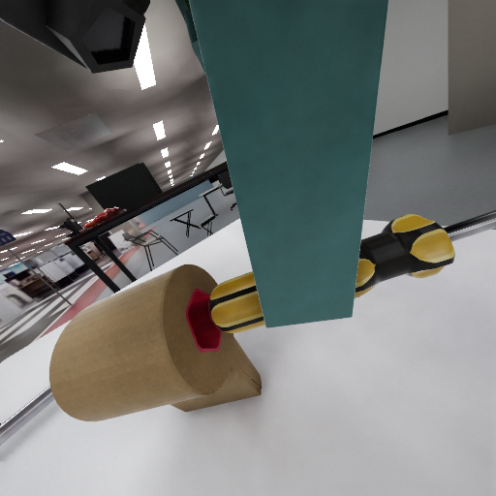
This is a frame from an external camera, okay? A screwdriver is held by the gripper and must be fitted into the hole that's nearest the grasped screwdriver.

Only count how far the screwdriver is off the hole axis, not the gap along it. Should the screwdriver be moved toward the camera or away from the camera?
away from the camera
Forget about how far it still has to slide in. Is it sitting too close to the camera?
Yes
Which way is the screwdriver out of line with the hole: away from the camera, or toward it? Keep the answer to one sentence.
It is out of line toward the camera.
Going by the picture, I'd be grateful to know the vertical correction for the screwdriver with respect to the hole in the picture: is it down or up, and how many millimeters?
Down, 2 mm
